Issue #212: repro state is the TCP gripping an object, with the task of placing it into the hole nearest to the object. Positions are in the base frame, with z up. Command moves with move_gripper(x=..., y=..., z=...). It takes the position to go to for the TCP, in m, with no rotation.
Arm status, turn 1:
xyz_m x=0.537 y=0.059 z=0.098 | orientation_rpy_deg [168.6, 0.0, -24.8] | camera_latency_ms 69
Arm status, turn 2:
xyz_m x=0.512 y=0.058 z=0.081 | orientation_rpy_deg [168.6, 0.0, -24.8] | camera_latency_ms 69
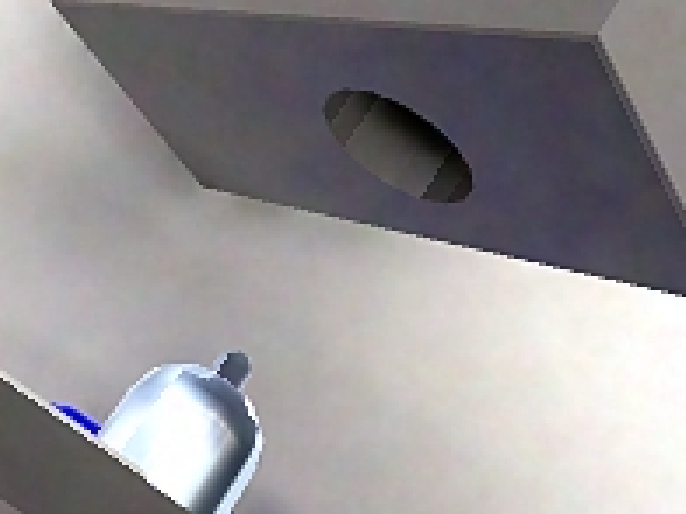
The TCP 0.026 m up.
move_gripper(x=0.512, y=0.058, z=0.107)
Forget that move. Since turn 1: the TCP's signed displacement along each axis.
x=-0.025 y=-0.001 z=-0.017
